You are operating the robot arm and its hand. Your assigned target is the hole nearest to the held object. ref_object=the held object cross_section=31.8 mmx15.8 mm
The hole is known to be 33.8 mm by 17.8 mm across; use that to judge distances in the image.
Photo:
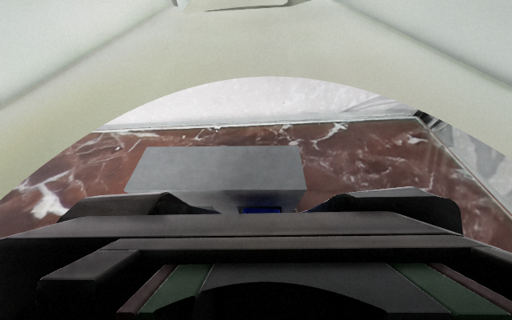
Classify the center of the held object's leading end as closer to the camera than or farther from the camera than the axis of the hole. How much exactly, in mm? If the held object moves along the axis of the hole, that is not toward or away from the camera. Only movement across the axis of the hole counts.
Unclear from this view: probably between 4.0 mm closer and 7.0 mm farther. I'd look again from closer, or from another side.

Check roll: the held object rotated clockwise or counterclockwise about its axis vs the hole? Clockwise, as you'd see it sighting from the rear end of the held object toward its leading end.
clockwise

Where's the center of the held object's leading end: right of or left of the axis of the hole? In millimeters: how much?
0.3 mm right

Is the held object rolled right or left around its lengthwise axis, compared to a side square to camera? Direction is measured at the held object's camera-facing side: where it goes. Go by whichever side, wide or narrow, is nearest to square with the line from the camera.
right
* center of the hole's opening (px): [260, 210]
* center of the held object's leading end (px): [261, 210]
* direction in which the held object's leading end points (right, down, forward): [0.00, -0.82, 0.57]
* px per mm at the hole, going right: 1.4
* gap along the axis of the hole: 0.6 mm
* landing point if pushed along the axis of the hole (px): [261, 209]
